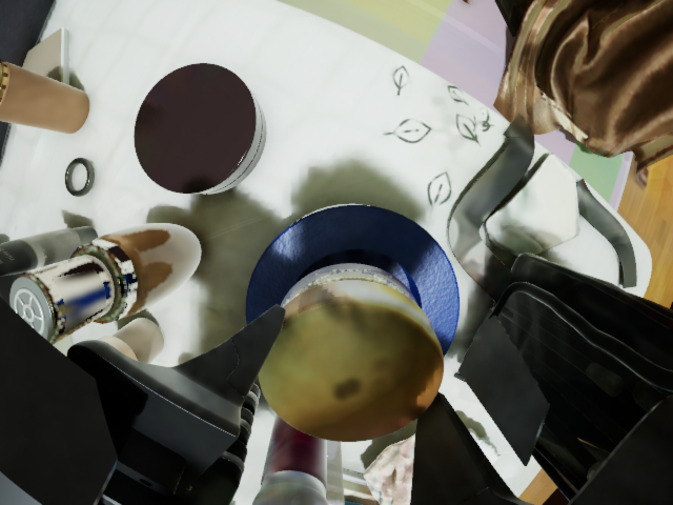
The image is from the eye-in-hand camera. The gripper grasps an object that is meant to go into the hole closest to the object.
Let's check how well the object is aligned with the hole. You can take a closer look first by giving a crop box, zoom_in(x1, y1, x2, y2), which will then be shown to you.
zoom_in(180, 170, 490, 480)
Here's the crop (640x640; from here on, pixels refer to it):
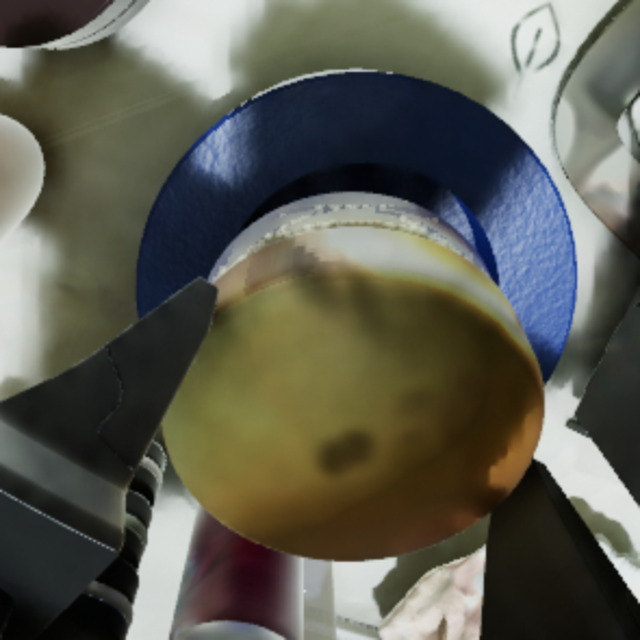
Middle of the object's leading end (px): (349, 331)
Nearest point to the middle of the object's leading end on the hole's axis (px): (368, 332)
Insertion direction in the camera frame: [-0.03, -0.16, 0.99]
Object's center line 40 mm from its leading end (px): (355, 446)
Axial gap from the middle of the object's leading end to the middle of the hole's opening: 18.7 mm
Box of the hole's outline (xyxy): [220, 164, 499, 426]
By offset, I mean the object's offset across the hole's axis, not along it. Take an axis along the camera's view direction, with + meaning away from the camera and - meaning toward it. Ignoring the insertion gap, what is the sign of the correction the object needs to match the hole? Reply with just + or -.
+
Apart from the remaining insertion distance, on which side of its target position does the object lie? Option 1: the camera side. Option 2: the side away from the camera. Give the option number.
1
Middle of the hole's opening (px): (361, 304)
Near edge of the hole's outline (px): (334, 165)
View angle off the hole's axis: 21°
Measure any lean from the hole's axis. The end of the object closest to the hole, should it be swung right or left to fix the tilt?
It should be swung left.
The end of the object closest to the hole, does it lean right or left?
It leans right.
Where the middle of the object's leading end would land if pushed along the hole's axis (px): (344, 303)
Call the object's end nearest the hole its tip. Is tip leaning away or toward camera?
toward
